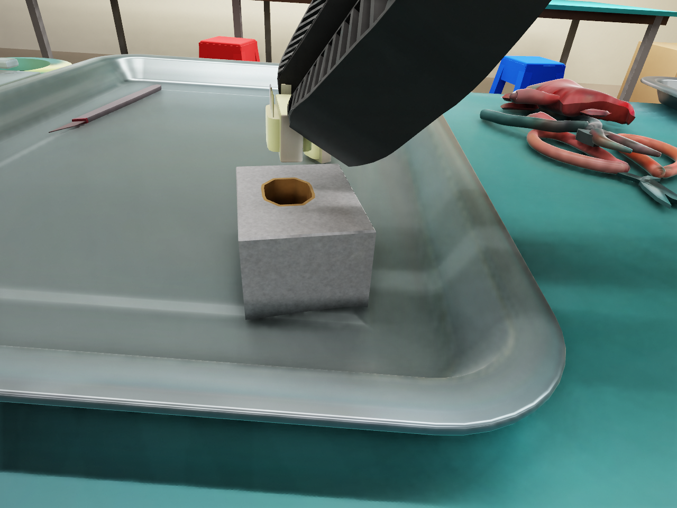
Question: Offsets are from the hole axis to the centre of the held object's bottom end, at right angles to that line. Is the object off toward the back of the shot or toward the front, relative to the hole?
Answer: Toward the front

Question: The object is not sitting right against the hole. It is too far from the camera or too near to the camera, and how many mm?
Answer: Too near to the camera, by 1.5 mm.

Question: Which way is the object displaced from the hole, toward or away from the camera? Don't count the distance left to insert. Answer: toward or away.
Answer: toward

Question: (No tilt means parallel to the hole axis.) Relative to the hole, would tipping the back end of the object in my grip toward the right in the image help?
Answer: No

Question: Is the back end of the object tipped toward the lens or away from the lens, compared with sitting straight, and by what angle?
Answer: Toward the lens, 5°
